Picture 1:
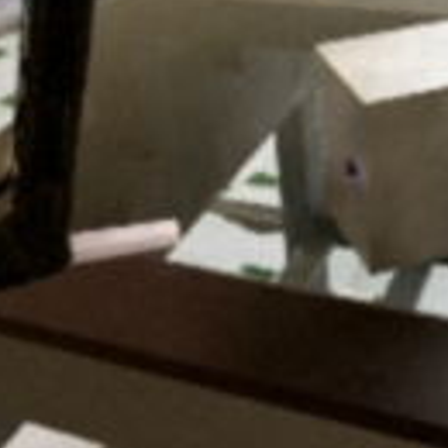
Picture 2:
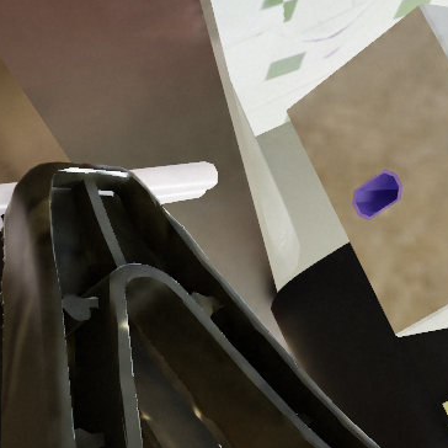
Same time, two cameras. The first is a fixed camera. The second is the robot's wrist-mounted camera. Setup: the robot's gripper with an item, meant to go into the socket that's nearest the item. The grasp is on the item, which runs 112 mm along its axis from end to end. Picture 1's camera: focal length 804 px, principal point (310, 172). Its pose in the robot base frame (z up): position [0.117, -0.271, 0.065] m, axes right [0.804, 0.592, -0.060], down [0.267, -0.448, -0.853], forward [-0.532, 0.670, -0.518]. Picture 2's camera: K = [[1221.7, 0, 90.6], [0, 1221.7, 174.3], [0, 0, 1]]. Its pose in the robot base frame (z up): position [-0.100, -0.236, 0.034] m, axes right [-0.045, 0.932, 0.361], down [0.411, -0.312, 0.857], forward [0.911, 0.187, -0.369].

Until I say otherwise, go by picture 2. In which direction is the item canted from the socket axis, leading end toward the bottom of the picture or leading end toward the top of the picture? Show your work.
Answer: Leading end at (202, 179)
10 mm back along its center line: (144, 187)
If it were straight, that would be at (141, 181)
The difference has a component of 6.5 px toward the bottom of the picture
At about 9.06 px/mm, that's 6.5 / 9.06 = 0.7 mm
Its back end leans asin(0.7 / 10) = 4° that way, so its leading end points toward the top of the picture
Answer: up
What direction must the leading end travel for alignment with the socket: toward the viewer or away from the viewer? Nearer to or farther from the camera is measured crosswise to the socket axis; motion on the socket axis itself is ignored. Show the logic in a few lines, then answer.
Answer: Picture 2: leading end at (202, 179), socket at (376, 194)
Picture 1: leading end at (178, 231), socket at (353, 174)
Let g be the gap along the axis, d the offset away from picture 2's camera, and s the offset downward in picture 2
s ≈ -2.8 mm
In picture 2 it looks 19.6 mm out along the axis: 0.56 g + 0.83 d + 0.01 s = 19.6
In picture 1 it looks 31.2 mm out along the axis: 0.96 g - 0.14 d - 0.26 s = 31.2
Solving: g = 32.0 mm, d = 2.0 mm
Answer: toward
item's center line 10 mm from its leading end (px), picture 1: (118, 241)
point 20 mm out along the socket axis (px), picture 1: (244, 198)
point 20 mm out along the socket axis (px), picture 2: (282, 199)
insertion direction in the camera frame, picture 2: [0.73, -0.02, 0.68]
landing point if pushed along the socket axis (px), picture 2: (363, 174)
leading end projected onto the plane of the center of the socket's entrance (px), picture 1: (354, 190)
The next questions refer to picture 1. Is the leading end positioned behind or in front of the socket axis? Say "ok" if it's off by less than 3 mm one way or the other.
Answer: ok
